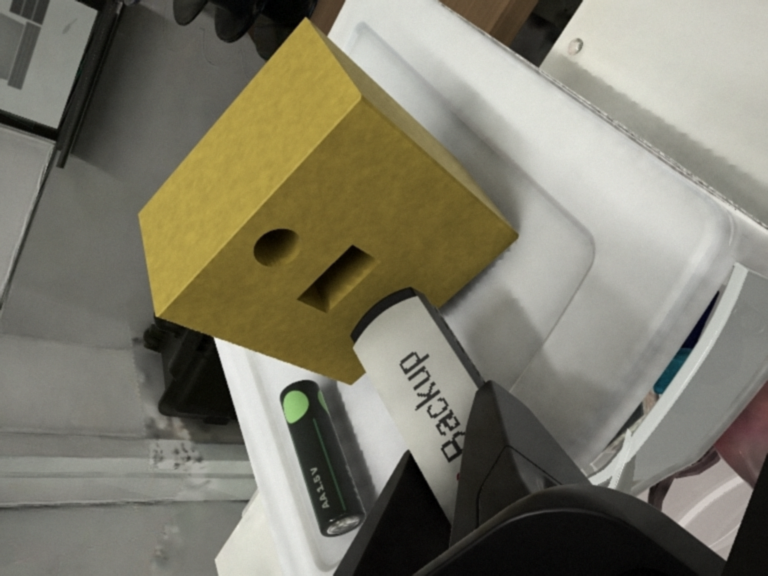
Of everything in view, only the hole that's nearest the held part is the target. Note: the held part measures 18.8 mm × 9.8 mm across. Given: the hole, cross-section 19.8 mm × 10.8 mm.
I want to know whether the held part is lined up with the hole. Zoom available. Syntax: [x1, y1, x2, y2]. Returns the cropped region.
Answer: [200, 186, 590, 576]
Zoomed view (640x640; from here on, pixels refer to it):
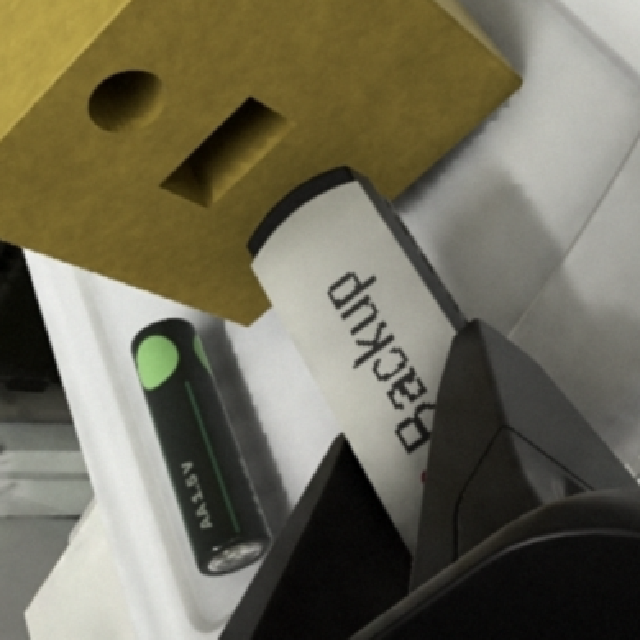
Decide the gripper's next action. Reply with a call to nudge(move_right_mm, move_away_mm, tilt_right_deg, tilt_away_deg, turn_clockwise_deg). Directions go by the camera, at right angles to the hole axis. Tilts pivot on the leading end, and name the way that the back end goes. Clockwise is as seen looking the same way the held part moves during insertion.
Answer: nudge(-6.5, 0.2, -4, -12, -5)
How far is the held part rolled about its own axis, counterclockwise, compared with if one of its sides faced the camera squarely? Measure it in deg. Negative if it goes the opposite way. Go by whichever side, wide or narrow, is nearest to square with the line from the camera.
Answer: +17
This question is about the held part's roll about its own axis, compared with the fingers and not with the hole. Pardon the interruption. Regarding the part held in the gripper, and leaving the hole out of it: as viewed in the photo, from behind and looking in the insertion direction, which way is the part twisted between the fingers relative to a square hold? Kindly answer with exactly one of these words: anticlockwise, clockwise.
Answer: clockwise
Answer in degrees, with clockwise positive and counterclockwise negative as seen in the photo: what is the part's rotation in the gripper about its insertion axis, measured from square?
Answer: +14°
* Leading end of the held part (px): [300, 199]
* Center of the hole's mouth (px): [228, 155]
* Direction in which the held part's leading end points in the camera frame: [-0.47, -0.75, 0.47]
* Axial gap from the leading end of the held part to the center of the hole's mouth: 13.7 mm
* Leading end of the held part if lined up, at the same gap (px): [258, 220]
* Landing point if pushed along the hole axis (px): [267, 134]
